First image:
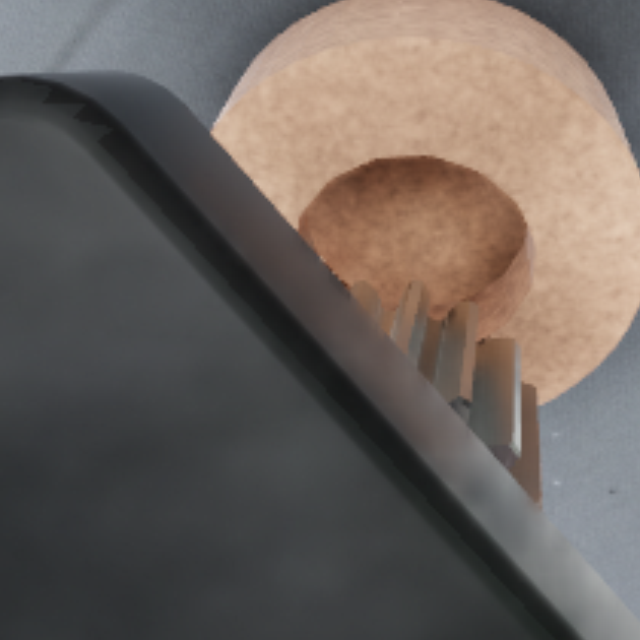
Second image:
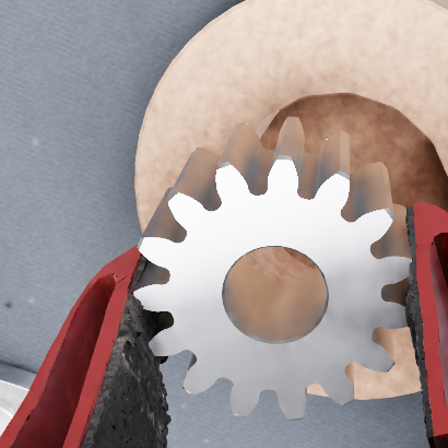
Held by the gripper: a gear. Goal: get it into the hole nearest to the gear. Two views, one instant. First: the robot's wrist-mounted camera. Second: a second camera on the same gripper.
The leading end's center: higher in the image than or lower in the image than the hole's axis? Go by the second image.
higher

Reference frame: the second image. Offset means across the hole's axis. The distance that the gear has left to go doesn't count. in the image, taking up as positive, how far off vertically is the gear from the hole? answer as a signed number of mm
+3 mm

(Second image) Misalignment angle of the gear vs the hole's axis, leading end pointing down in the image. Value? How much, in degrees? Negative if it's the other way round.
-1

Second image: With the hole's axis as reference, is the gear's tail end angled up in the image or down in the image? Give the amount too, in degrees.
down, 1°

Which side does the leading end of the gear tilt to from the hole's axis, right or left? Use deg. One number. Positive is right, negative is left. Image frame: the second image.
-11

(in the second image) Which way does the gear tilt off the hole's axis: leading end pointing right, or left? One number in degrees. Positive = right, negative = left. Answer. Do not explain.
-11

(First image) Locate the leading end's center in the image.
(398, 402)

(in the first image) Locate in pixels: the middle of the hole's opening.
(413, 262)

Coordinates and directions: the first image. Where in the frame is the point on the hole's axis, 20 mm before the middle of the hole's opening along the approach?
(408, 333)

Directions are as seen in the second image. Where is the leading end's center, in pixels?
(284, 237)

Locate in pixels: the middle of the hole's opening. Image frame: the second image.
(340, 203)

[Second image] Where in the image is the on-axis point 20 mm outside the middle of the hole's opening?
(318, 234)

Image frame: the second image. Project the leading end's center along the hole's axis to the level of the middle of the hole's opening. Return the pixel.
(324, 189)

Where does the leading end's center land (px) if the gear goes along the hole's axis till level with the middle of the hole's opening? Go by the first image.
(408, 280)

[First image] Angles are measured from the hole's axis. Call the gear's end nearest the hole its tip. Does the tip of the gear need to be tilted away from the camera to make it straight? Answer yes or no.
no

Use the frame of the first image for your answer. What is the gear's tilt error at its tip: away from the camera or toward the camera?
The tip is off by 10° away from the camera.
